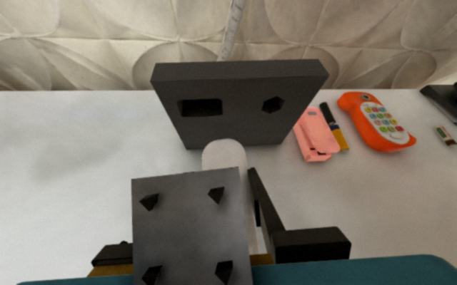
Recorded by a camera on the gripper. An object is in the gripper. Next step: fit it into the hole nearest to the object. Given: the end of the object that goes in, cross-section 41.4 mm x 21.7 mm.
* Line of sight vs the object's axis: 75°

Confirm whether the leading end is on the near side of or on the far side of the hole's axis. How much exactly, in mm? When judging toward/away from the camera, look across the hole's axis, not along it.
Far side, 11.2 mm
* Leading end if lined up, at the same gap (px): (200, 135)

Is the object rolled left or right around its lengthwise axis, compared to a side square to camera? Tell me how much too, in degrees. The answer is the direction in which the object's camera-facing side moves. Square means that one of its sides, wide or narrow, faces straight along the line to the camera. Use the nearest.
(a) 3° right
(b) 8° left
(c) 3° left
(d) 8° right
b

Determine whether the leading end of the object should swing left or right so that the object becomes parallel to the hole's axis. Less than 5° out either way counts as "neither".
neither

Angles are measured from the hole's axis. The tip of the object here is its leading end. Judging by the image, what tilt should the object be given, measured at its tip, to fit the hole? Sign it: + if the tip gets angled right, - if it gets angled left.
3°

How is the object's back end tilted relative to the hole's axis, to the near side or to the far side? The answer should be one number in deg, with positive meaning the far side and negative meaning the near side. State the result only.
+15

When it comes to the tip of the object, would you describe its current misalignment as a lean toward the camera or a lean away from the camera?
Toward

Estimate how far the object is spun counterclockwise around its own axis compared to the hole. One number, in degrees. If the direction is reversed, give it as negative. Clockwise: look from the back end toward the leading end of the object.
+10
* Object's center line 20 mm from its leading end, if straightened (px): (223, 159)
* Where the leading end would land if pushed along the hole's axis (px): (220, 115)
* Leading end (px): (222, 141)
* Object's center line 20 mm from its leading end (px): (224, 160)
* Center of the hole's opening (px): (200, 108)
